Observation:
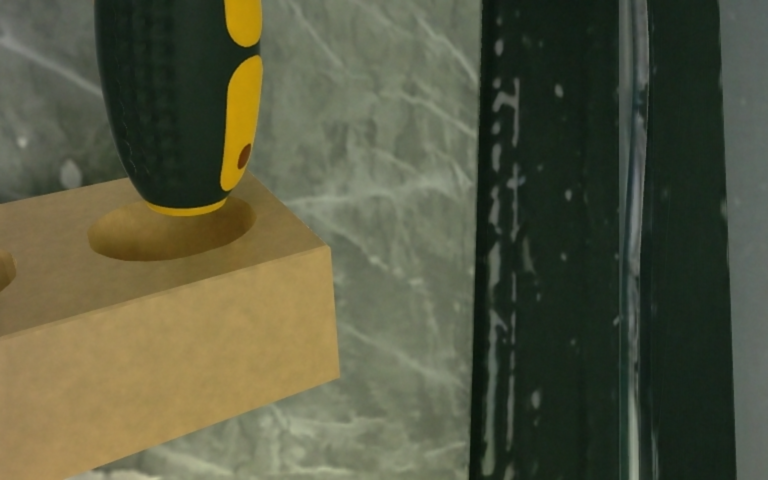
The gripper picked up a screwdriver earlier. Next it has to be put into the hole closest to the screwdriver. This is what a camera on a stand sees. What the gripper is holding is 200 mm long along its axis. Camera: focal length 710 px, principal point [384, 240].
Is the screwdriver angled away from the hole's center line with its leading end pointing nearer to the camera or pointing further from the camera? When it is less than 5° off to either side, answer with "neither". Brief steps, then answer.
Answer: Leading end at [186, 201]
30 mm back along its center line: [181, 70]
If it were straight, that would be at [163, 69]
The difference has a component of 2.2 px nearer to the camera
At about 1.19 px/mm, that's 2.2 / 1.19 = 1.8 mm
Its back end leans asin(1.8 / 30) = 3° that way, so its leading end points further from the camera
=> neither

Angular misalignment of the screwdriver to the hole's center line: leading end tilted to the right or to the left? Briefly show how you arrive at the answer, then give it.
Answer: Leading end at [186, 201]
30 mm back along its center line: [181, 70]
If it were straight, that would be at [163, 69]
The difference has a component of 17.3 px to the right
At about 5.03 px/mm, that's 17.3 / 5.03 = 3.4 mm
Its back end leans asin(3.4 / 30) = 7° that way, so its leading end points to the left
=> Left

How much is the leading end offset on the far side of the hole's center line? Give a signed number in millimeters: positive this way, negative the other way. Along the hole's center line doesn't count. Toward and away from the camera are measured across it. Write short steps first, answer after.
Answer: Leading end at [186, 201], hole at [173, 223]
Gap along the axis ≈ 3.9 mm
Pushed straight in, it lands at [189, 217]
Its miss has a component of 4.0 px further from the camera
Scale that way ≈ 1.86 px/mm
Offset = 4.0 / 1.86 = 2.2 mm
=> 2.2

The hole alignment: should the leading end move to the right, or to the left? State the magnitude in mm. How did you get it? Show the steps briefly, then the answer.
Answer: Leading end at [186, 201], hole at [173, 223]
Gap along the axis ≈ 3.9 mm
Pushed straight in, it lands at [189, 217]
Its miss has a component of 17.3 px to the right
Scale that way ≈ 4.59 px/mm
Offset = 17.3 / 4.59 = 3.8 mm
=> 3.8 mm left
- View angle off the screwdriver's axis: 63°
